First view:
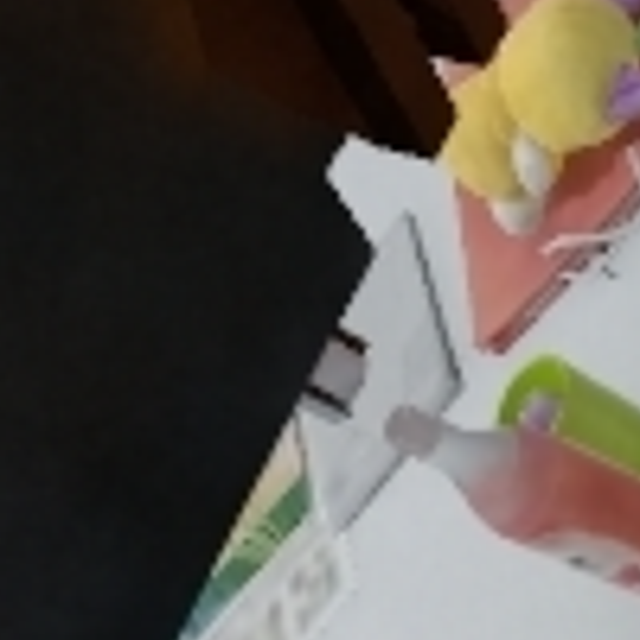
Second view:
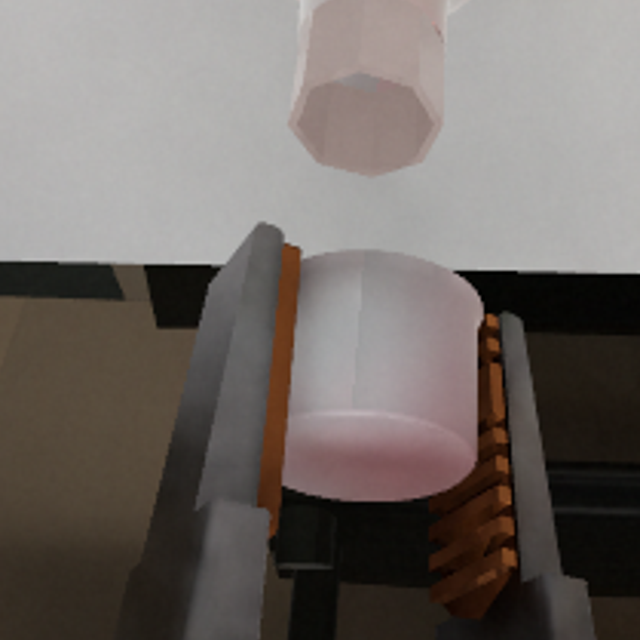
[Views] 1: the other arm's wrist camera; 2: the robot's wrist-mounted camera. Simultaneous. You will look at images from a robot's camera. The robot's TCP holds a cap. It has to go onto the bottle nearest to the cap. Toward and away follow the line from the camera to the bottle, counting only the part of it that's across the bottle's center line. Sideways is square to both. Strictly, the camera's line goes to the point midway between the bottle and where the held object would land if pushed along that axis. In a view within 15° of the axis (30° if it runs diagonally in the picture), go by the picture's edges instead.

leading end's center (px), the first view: (348, 381)
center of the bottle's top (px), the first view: (396, 422)
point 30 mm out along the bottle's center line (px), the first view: (342, 394)
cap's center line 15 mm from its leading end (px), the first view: (322, 366)
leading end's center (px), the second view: (372, 312)
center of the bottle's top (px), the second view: (365, 124)
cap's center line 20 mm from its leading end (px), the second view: (362, 446)
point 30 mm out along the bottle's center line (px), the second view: (352, 280)
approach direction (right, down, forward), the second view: [0.01, -0.77, 0.63]
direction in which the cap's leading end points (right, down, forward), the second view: [0.02, -0.81, 0.58]
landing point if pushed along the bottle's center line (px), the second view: (382, 156)
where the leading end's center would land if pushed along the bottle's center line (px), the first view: (403, 410)
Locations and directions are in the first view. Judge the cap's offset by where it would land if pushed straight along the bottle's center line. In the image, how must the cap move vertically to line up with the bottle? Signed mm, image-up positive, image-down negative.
-7.4 mm
